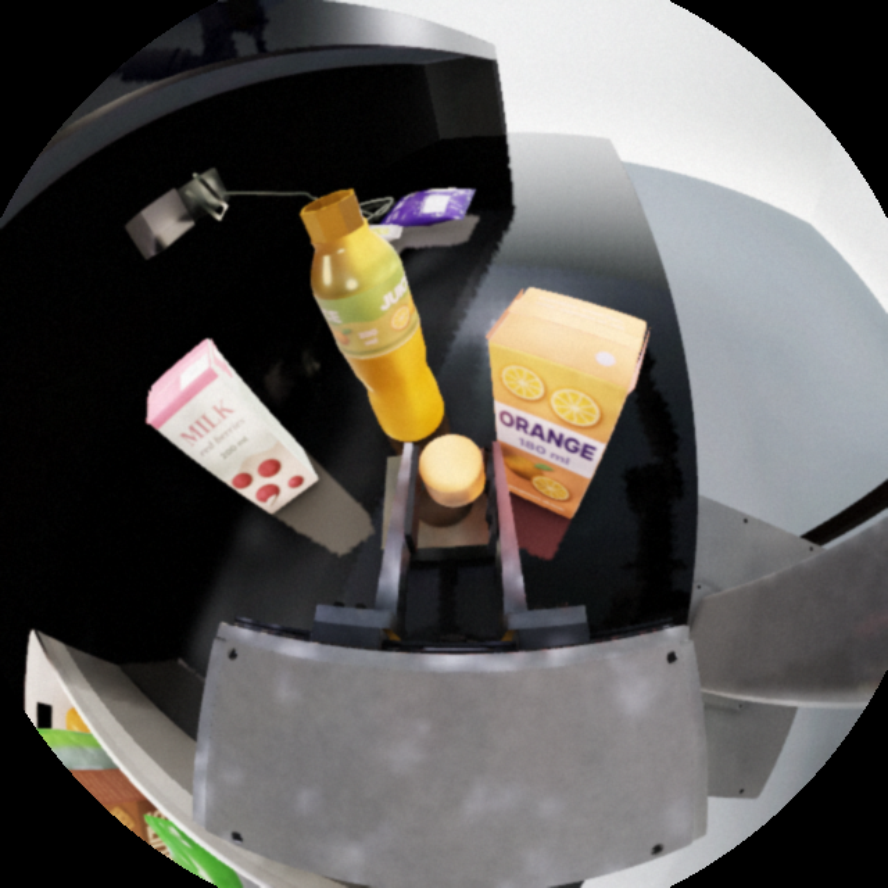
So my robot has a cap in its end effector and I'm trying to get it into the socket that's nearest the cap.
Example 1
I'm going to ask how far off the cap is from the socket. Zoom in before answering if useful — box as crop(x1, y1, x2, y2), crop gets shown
crop(360, 400, 540, 580)
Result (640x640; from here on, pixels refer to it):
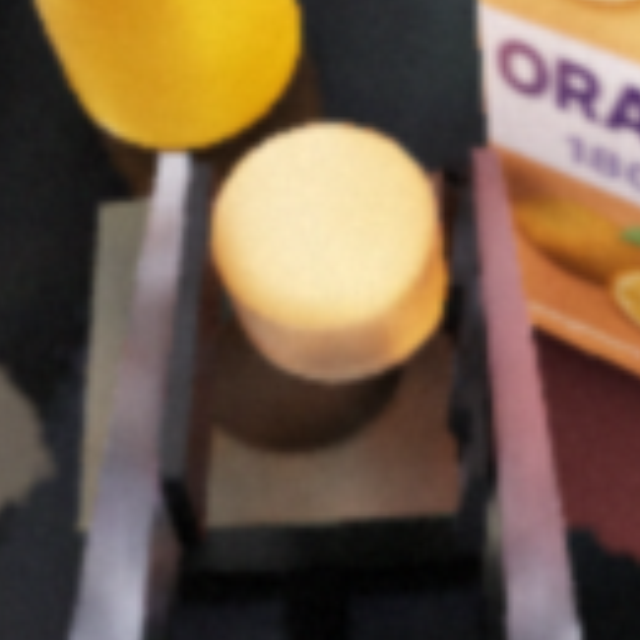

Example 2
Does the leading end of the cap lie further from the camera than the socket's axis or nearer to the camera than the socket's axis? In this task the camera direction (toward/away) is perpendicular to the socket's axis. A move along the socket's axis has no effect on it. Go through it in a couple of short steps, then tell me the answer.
Lower end at [340, 277], socket at [295, 347]
Gap along the axis ≈ 12.5 mm
Pushed straight in, it lands at [351, 313]
Its miss has a component of 11.3 px further from the camera
Scale that way ≈ 5.97 px/mm
Offset = 11.3 / 5.97 = 1.9 mm
So: Further

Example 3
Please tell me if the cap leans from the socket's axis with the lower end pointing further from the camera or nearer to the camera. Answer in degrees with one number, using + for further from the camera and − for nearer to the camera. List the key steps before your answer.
If it were straight, the cap would be seen about 27° from end-on
It's seen about 24° from end-on
Its top leans 27 - 24 = 3° nearer to the camera, so its lower end points further from the camera
So: +3
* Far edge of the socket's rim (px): [261, 255]
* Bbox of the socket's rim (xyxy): [186, 247, 407, 453]
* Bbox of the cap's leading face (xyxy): [233, 181, 448, 381]
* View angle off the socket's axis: 25°
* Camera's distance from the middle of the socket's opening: 18.4 cm
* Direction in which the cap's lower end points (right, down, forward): [0.16, 0.47, 0.87]
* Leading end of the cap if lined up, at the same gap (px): [280, 313]
